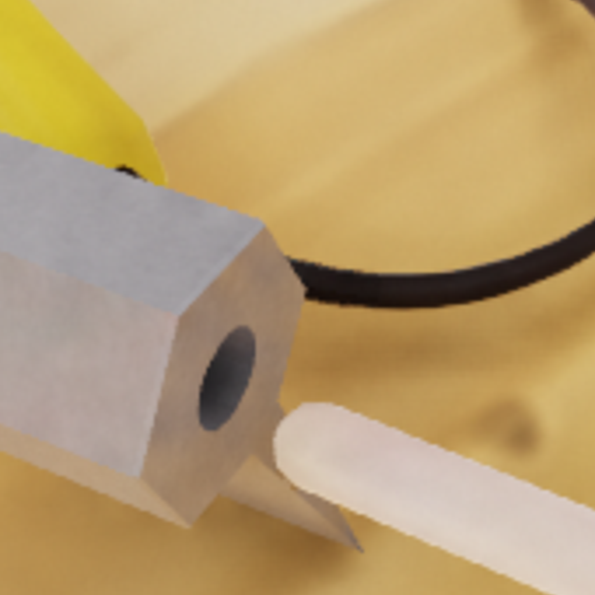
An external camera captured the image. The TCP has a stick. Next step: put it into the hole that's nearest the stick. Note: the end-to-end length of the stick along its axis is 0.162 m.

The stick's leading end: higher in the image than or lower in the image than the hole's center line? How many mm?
2.5 mm lower
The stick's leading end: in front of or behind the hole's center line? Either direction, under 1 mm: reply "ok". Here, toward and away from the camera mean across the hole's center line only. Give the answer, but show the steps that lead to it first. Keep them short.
Leading end at (281,431), hole at (227,379)
Gap along the axis ≈ 3.9 mm
Pushed straight in, it lands at (243,416)
Its miss has a component of 28.5 px away from the viewer
Scale that way ≈ 4.57 px/mm
Offset = 28.5 / 4.57 = 6.2 mm
Answer: Behind
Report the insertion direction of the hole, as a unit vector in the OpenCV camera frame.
[-0.87, -0.33, 0.38]
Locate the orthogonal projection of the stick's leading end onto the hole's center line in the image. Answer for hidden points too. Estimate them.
(266,394)
